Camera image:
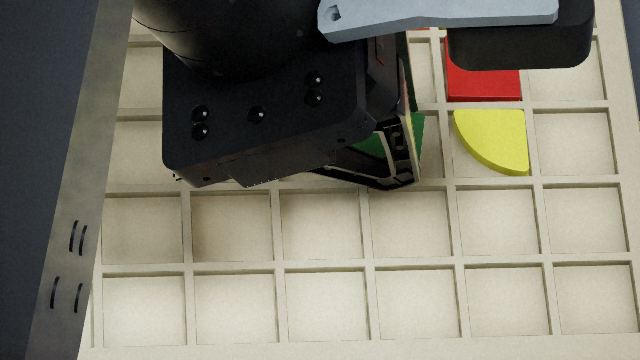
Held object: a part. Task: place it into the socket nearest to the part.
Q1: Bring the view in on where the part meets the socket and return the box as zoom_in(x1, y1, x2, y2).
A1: zoom_in(280, 60, 480, 260)
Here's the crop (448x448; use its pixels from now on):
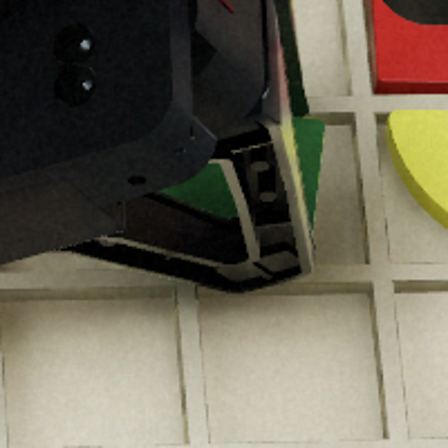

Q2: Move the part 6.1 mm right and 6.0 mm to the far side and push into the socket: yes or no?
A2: No. Twist the part 11° counterclockwise, as seen from its back end. Then make that move, and push it straight in.
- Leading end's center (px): (231, 197)
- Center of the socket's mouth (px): (275, 189)
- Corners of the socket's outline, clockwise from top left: (181, 116), (353, 112), (369, 264), (194, 267)
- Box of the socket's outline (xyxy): [181, 112, 369, 267]
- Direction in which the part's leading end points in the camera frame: [-0.04, 0.48, 0.87]
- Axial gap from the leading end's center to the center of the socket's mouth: 5.3 mm
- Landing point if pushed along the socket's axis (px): (228, 214)
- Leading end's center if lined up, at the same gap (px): (278, 171)
